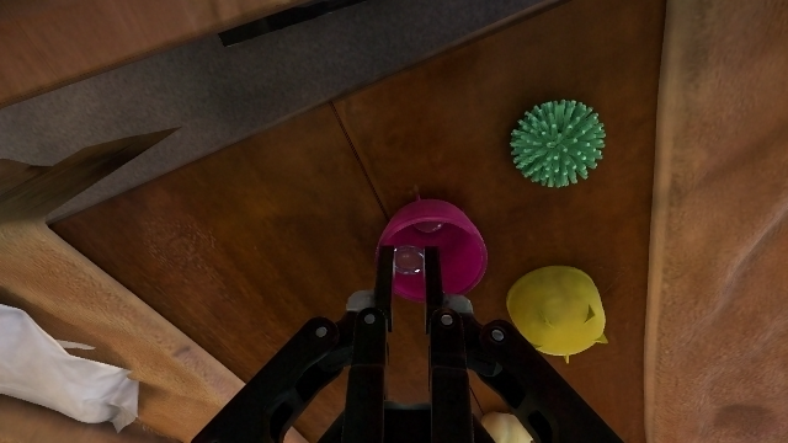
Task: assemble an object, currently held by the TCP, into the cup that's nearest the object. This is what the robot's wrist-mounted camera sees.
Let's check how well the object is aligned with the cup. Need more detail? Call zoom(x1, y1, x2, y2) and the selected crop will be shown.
zoom(310, 150, 600, 440)
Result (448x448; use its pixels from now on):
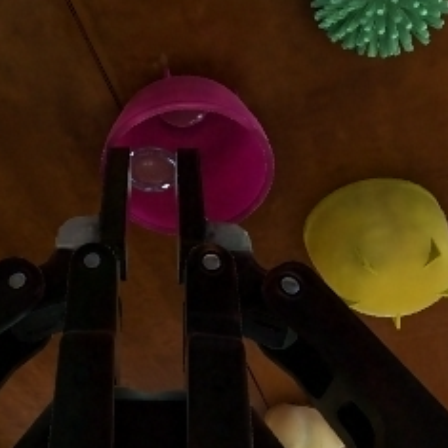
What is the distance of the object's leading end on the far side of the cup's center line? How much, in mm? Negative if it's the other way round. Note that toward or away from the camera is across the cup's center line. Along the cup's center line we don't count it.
-7.6
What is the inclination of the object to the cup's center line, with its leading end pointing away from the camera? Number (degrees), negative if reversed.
-5
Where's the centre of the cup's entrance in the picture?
[186, 176]
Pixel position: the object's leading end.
[151, 163]
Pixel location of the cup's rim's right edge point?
[267, 174]
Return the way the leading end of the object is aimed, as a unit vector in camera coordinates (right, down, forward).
[0.03, -0.62, 0.78]
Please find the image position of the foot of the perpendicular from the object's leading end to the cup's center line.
[186, 180]
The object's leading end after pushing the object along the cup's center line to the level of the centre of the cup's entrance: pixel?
[151, 159]
